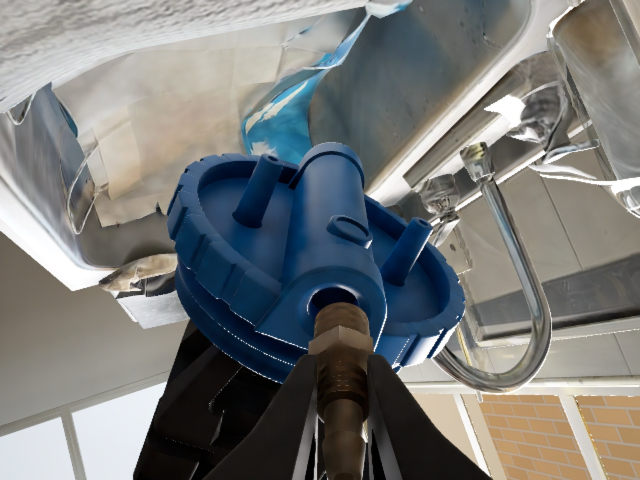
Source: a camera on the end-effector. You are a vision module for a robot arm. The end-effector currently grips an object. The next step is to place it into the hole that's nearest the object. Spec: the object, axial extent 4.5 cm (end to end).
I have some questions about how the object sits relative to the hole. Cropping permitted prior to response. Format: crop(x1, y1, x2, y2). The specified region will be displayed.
crop(220, 230, 470, 480)
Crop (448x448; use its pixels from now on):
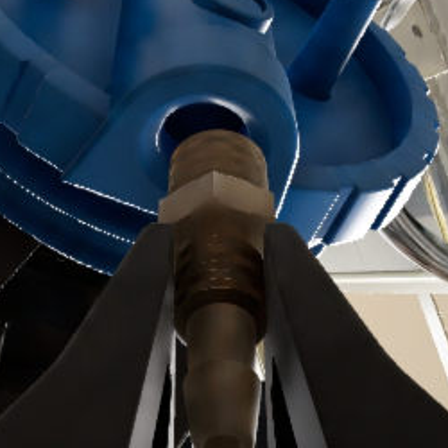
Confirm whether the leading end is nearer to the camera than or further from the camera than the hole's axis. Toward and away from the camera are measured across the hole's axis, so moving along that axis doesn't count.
Nearer
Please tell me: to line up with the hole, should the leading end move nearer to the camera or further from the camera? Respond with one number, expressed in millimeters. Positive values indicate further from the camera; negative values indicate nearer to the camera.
+2.2
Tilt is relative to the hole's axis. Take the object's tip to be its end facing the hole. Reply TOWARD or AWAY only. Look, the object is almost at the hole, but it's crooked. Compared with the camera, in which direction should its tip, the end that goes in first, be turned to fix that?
AWAY
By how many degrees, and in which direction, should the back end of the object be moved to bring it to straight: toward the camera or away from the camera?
1.7°, toward the camera
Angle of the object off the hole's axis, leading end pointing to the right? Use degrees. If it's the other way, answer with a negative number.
+0.8
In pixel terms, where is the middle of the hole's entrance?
[203, 149]
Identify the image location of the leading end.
[217, 166]
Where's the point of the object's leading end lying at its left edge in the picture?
[169, 167]
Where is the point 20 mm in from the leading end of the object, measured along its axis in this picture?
[219, 269]
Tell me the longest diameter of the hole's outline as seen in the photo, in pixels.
118 px
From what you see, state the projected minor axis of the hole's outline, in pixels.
97 px
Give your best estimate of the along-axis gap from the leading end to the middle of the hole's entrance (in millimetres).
7.3 mm
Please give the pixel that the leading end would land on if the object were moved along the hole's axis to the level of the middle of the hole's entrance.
[216, 136]
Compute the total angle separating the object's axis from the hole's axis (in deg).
1.9 degrees
